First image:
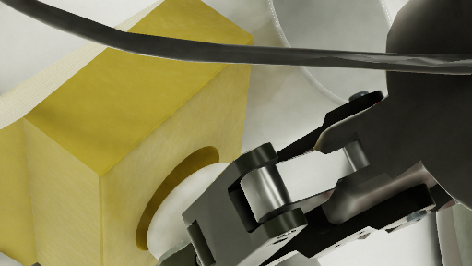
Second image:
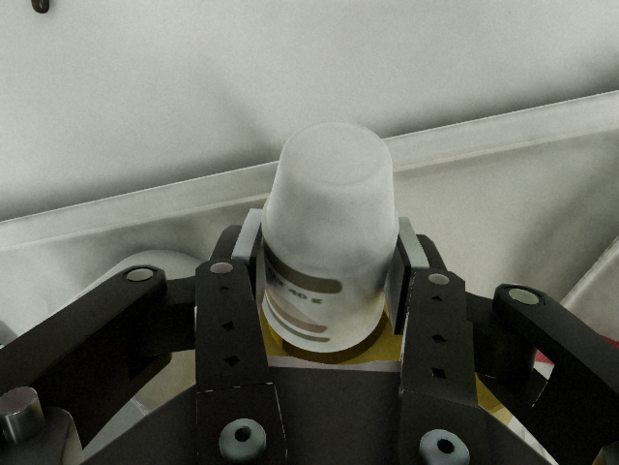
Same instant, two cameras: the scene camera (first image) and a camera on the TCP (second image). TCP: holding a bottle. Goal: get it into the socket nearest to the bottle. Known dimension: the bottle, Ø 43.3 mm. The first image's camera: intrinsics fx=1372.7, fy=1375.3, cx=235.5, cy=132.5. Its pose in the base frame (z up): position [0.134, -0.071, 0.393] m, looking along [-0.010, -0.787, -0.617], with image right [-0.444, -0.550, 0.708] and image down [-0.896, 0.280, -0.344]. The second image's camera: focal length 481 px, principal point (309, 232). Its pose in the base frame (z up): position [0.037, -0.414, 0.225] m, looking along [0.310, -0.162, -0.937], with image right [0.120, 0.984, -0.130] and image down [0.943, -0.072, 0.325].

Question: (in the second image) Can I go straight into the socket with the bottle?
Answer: Not yet. Swing the bottle's rear end 11.1° to the left and 3.2° away from the viewer, pivoting on its leading end. Then guide it straight in.
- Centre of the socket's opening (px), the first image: (178, 198)
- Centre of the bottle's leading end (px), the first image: (194, 209)
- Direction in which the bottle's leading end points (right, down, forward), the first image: [-0.64, -0.60, 0.49]
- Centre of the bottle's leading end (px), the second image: (322, 295)
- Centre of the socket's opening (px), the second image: (327, 305)
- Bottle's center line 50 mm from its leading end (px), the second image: (331, 203)
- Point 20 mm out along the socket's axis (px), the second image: (318, 276)
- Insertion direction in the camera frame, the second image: [0.17, 0.60, 0.78]
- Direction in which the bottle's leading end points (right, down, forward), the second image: [-0.03, 0.60, 0.80]
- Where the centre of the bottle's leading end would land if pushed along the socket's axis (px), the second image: (325, 305)
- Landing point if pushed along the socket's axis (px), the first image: (179, 198)
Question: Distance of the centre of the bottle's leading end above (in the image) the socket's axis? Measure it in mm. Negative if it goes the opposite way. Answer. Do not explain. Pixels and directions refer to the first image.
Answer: 0.3
